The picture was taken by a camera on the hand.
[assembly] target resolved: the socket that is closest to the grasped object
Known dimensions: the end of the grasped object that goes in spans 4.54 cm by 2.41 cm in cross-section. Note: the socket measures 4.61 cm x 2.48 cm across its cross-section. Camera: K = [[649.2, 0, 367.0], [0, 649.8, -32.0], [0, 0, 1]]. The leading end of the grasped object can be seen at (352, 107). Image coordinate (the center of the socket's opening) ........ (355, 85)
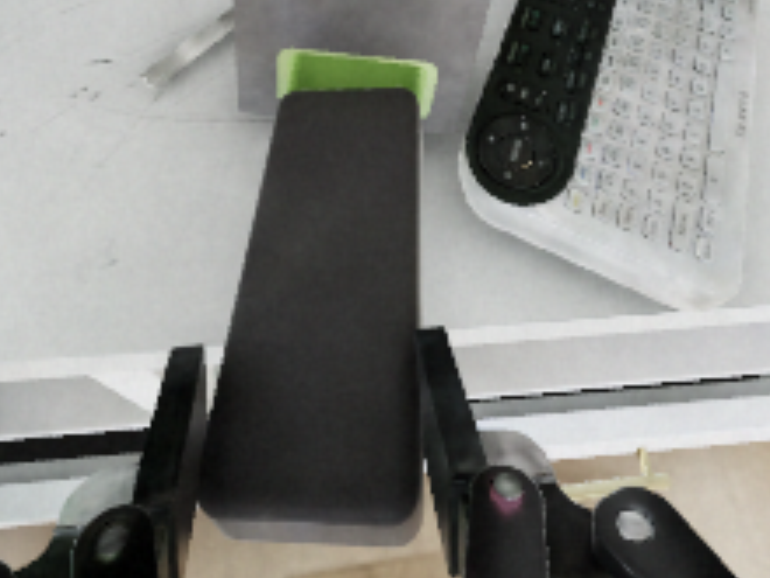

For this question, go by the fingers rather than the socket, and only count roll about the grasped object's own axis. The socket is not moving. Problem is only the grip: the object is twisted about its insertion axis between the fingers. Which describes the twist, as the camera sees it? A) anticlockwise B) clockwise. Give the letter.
A

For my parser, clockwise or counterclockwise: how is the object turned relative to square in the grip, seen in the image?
counterclockwise

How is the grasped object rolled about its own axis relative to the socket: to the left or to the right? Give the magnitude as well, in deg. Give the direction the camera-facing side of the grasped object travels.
left, 11 deg

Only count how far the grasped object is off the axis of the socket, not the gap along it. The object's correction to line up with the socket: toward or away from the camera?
Toward

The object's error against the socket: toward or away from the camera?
Away

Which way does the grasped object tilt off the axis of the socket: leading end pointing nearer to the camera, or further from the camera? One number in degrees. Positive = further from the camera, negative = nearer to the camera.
0

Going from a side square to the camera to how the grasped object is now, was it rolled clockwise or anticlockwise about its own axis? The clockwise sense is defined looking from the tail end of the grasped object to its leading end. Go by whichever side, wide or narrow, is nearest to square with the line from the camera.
anticlockwise

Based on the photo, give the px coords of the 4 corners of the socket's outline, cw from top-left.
(287, 51), (429, 66), (419, 116), (287, 102)

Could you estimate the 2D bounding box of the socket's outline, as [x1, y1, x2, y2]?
[287, 51, 429, 116]

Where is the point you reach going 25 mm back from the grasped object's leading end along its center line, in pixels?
(346, 172)

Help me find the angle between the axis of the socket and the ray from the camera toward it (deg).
48 deg

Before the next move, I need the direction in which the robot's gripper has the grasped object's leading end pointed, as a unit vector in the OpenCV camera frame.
[0.06, -0.61, 0.79]

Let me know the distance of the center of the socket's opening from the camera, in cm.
22.1 cm

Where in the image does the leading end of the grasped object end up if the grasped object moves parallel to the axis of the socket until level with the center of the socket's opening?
(353, 94)

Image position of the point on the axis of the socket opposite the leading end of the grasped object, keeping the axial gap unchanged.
(354, 98)
